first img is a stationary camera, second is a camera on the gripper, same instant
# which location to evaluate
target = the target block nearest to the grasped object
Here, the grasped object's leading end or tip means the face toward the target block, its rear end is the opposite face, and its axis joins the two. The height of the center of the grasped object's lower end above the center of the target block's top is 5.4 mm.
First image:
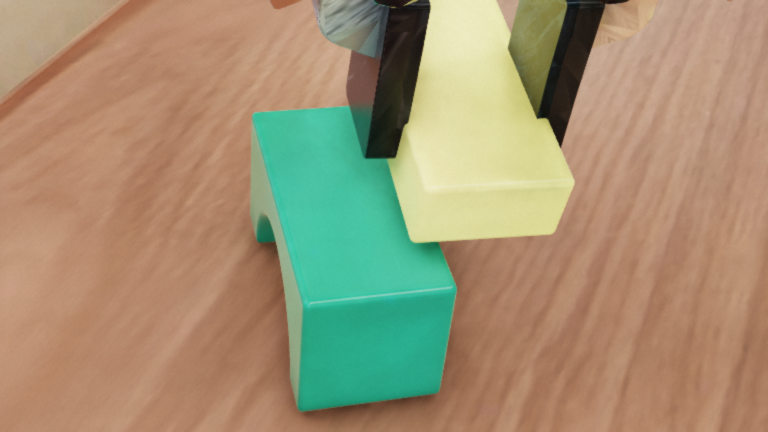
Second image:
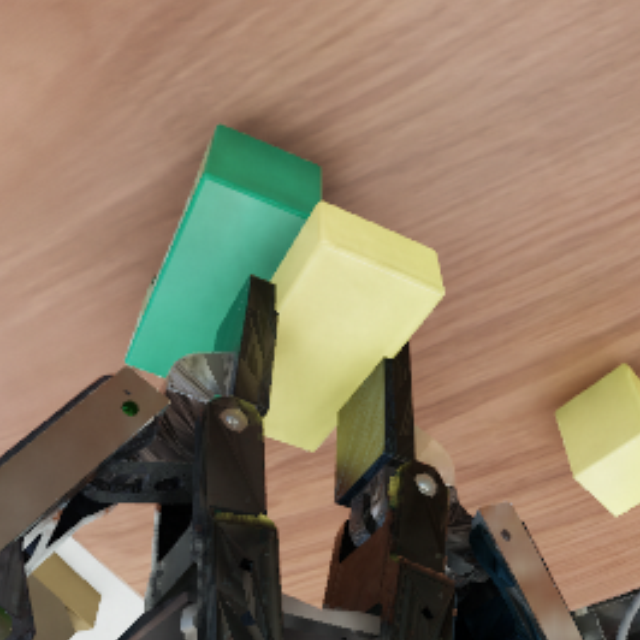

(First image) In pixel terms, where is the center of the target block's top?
(346, 192)
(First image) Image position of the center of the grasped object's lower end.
(446, 132)
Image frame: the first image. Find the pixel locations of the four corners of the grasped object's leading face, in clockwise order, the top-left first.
(351, 41), (476, 39), (555, 236), (410, 246)
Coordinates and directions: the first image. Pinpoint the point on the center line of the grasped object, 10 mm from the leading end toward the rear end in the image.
(455, 95)
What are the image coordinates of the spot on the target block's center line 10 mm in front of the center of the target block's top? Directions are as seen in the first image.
(349, 151)
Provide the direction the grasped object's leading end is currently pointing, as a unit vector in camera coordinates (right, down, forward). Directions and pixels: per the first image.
[-0.13, 0.69, 0.72]
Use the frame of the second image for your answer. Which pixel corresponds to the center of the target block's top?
(214, 298)
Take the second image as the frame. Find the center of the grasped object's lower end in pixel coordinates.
(316, 316)
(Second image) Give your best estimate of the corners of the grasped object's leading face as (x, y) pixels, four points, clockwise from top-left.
(319, 197), (438, 249), (314, 410), (212, 373)
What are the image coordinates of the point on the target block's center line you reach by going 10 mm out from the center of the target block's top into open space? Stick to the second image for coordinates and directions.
(209, 323)
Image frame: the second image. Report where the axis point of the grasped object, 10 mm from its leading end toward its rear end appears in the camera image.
(315, 346)
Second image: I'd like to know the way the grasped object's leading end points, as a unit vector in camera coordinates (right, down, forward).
[0.09, -0.67, 0.74]
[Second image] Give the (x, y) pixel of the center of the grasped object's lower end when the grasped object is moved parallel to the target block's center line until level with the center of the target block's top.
(317, 303)
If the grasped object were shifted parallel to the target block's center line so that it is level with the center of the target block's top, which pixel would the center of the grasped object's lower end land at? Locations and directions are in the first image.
(443, 153)
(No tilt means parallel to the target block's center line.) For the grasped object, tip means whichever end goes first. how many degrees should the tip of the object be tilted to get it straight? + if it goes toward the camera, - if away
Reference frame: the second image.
-7°
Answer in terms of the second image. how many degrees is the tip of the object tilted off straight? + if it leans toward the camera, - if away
+7°
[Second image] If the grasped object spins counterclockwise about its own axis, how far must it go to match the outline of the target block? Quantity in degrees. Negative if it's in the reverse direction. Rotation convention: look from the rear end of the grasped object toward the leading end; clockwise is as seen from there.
1
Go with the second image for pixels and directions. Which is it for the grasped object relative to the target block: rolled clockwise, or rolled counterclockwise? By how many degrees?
clockwise, 1°
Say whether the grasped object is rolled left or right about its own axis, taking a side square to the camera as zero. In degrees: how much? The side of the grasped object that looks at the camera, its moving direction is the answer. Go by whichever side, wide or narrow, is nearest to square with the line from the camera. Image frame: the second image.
right, 25°
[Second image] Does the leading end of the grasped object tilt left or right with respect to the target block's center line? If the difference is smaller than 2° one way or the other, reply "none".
none
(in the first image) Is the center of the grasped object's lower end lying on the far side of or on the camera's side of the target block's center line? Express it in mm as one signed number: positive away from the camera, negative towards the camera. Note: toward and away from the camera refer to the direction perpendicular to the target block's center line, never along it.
16.0
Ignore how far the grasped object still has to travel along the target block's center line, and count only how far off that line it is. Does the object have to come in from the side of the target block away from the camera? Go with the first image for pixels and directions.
Yes
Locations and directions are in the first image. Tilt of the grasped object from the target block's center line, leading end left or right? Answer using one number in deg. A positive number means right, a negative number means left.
-3
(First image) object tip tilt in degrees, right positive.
-3
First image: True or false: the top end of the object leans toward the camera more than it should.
True
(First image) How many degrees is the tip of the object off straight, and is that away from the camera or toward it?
6°, away from the camera
